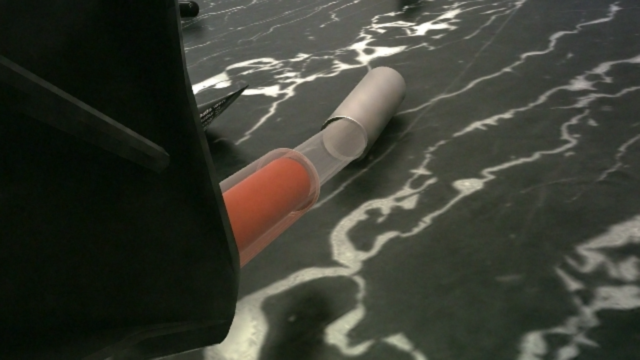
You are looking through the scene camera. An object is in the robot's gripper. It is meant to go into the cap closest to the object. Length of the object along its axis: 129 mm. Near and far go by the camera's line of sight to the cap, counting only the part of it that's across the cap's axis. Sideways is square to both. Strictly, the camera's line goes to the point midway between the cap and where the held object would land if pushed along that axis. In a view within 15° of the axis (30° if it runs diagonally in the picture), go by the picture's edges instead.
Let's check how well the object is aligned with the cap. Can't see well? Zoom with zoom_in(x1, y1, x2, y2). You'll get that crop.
zoom_in(250, 30, 420, 200)
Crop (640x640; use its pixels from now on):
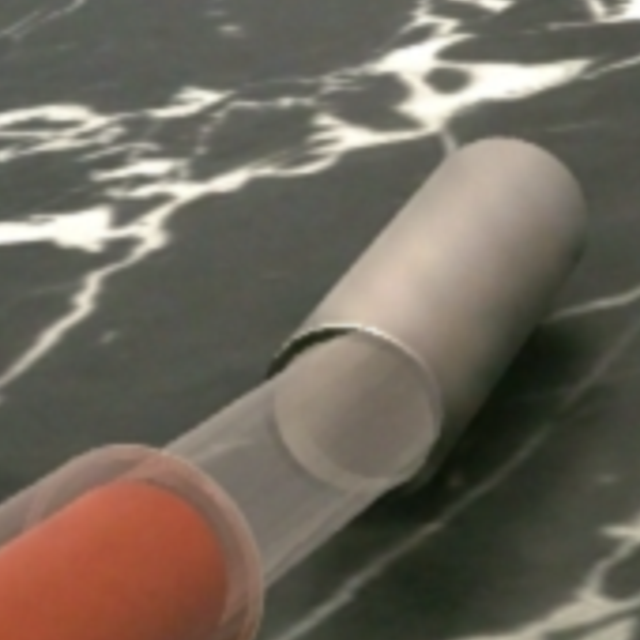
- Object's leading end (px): [370, 405]
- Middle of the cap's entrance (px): [353, 416]
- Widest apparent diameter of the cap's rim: 167 px
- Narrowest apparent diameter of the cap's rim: 142 px
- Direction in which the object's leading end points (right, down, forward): [0.39, -0.31, 0.87]
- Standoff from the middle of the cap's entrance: 3.5 mm
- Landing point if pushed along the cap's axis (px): [386, 384]
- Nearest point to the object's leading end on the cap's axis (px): [337, 438]
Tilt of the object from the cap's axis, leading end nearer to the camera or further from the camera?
Further
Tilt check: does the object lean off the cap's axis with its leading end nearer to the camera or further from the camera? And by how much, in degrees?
Further, 7°
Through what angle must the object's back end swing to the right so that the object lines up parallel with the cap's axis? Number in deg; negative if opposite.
7
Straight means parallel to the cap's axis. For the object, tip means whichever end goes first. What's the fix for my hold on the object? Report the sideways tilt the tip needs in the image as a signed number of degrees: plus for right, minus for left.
-7°
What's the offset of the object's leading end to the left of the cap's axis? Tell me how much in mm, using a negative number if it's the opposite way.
-0.5
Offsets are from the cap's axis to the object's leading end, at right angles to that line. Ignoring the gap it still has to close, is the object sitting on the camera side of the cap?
Yes
